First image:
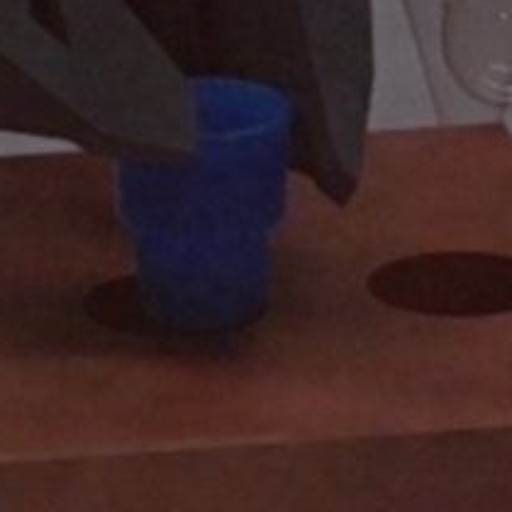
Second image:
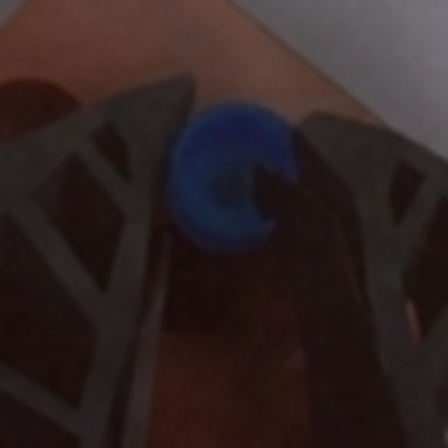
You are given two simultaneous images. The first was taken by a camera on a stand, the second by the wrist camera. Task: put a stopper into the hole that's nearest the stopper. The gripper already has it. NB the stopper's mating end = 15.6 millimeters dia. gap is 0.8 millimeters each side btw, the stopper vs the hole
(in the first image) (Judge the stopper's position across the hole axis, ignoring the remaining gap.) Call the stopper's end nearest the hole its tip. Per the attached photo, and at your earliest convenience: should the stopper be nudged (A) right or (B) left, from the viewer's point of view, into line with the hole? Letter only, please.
B
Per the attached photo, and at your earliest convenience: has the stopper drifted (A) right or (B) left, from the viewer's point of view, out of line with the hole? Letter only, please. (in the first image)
A
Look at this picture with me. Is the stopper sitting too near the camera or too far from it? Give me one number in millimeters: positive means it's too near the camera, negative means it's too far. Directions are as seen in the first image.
+8 mm
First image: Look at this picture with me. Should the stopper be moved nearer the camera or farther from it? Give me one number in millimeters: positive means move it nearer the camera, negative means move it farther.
-8 mm
